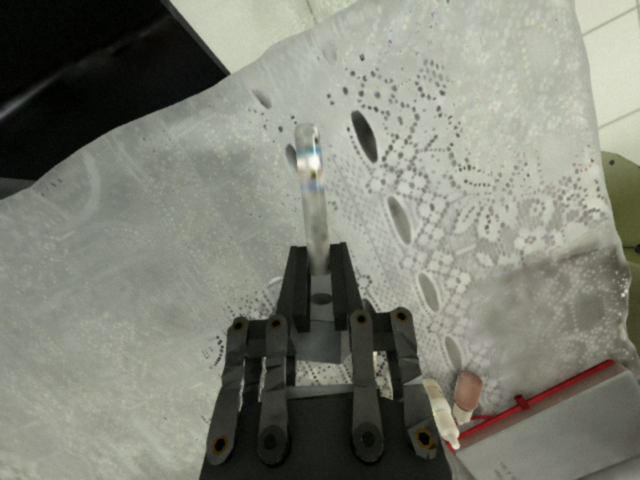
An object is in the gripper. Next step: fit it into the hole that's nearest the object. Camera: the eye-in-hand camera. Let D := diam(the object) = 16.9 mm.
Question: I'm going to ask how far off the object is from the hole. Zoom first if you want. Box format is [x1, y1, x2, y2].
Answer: [250, 170, 400, 320]
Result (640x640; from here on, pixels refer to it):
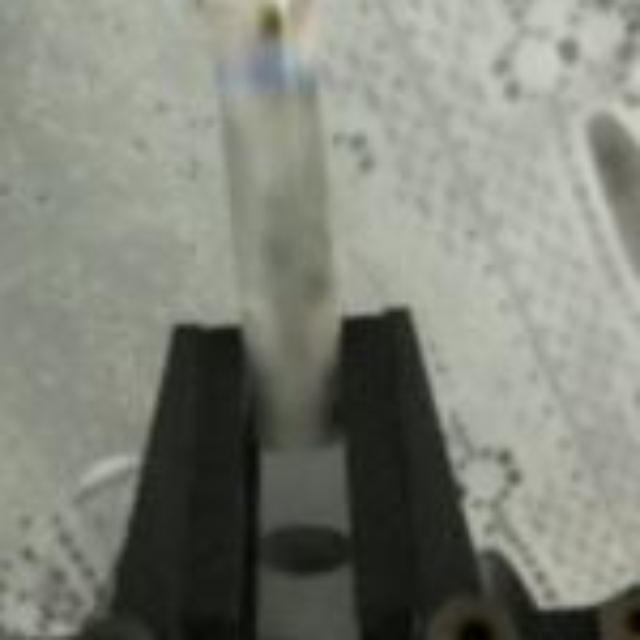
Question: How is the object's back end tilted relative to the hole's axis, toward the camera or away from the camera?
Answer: Toward
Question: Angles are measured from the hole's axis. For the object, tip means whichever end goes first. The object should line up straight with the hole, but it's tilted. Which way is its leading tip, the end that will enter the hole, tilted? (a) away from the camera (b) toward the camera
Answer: a
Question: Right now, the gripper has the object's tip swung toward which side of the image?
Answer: Right
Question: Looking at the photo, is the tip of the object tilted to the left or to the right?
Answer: To the right.
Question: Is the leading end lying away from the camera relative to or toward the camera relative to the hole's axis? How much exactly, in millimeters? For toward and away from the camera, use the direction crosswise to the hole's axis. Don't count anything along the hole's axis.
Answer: Away, 1 mm
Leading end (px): (302, 431)
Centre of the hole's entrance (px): (305, 548)
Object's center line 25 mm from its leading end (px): (288, 295)
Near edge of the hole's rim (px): (305, 575)
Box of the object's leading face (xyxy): [253, 410, 351, 455]
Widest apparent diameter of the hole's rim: 100 px
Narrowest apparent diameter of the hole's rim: 51 px
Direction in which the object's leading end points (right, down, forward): [0.09, 0.94, 0.33]
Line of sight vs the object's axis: 63°
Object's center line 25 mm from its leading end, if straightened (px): (300, 292)
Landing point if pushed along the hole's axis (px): (303, 545)
